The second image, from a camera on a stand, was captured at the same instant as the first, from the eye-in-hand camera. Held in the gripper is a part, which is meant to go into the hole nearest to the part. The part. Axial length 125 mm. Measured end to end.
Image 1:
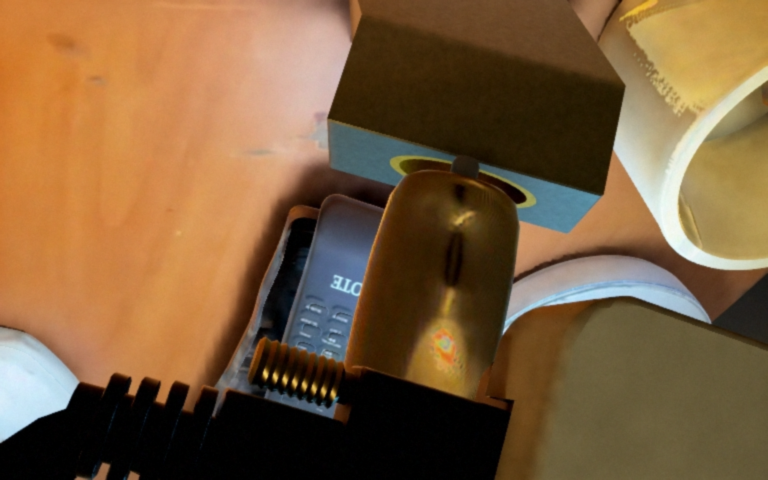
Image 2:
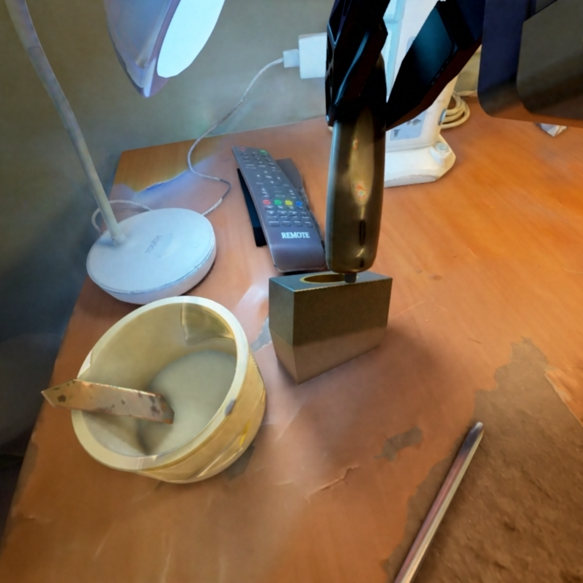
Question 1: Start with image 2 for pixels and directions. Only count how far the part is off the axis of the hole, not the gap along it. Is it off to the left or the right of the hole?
right
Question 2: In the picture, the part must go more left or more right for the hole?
More left
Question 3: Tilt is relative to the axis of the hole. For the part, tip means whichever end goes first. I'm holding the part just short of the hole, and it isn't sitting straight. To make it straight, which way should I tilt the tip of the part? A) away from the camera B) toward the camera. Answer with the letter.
B
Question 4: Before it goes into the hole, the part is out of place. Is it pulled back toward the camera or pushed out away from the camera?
Pulled back
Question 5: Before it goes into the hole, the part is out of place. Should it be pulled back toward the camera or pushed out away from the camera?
Pushed out
